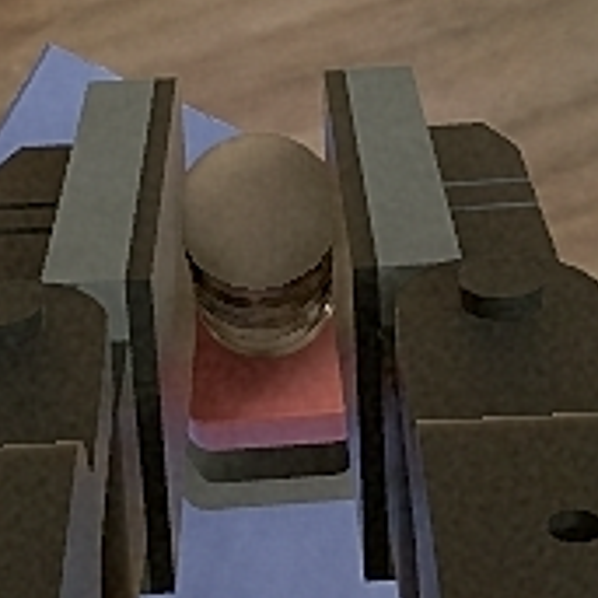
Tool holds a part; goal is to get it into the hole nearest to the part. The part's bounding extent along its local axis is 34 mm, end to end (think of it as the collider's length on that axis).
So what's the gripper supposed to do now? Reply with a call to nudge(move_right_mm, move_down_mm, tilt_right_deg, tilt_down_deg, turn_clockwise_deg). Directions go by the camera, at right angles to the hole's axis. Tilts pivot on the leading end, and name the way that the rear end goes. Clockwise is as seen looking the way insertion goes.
nudge(-0.4, -1.9, -1, -1, 0)
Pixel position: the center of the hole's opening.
(269, 359)
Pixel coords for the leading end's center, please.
(267, 324)
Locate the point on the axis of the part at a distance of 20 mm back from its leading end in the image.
(262, 258)
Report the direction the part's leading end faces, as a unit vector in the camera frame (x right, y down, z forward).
[-0.01, 0.40, 0.92]
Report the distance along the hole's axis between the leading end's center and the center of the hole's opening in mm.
Can't tell exactly from nearly end-on: probably 6 to 27 mm. A side view would help.
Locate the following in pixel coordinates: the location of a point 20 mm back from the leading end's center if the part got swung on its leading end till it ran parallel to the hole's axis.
(259, 255)
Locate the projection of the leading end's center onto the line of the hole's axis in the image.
(263, 304)
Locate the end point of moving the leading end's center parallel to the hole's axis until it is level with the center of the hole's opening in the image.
(273, 378)
